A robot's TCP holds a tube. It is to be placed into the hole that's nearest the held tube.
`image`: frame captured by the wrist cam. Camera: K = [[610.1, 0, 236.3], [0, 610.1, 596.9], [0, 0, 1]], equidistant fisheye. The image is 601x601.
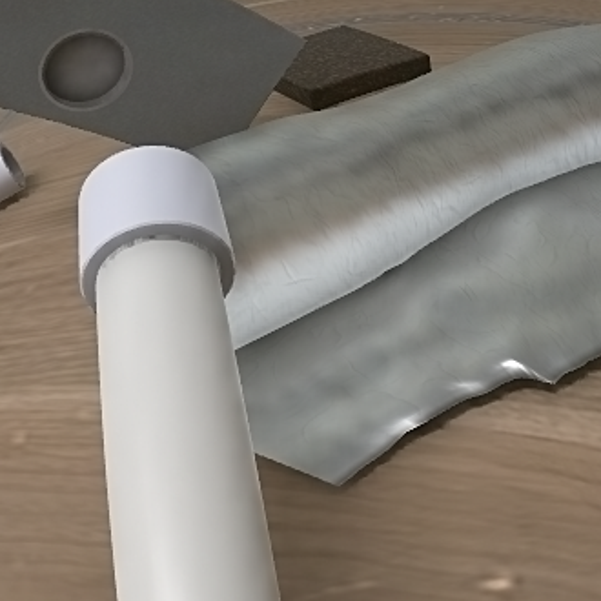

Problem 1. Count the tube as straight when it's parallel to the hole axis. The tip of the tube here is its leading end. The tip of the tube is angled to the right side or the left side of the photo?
It is angled to the right side.

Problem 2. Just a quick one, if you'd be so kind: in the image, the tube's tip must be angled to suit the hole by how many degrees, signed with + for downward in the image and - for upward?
+11°

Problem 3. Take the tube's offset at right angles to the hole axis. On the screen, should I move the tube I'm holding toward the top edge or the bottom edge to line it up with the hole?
top
